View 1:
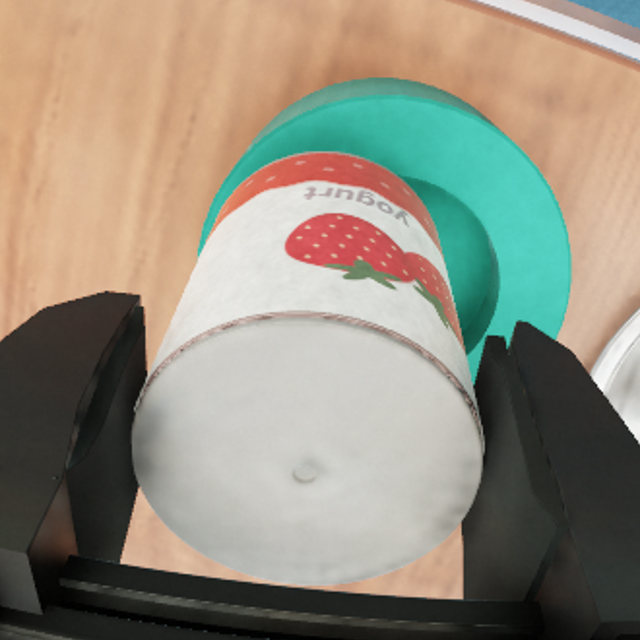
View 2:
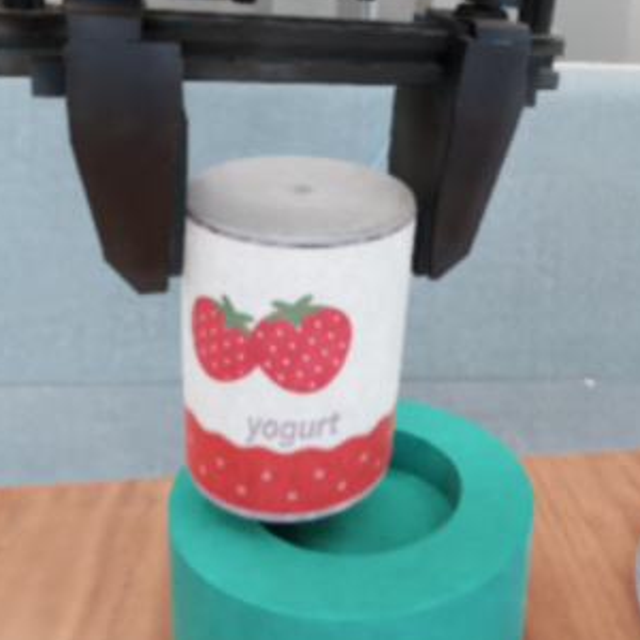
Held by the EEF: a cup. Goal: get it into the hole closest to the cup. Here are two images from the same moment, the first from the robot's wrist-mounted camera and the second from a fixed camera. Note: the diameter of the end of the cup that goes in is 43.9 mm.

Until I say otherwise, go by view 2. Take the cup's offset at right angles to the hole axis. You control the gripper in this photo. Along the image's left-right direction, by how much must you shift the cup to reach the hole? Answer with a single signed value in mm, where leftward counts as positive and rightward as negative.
-14 mm

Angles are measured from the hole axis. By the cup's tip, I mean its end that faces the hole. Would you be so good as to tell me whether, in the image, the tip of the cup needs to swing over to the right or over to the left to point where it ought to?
It needs to swing 2° over to the right.

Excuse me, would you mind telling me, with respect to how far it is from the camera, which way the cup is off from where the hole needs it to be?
Too far from the camera

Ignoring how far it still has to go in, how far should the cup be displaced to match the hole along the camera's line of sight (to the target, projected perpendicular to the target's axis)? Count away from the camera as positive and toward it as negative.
-4 mm

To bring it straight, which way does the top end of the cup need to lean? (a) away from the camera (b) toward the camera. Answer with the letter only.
a
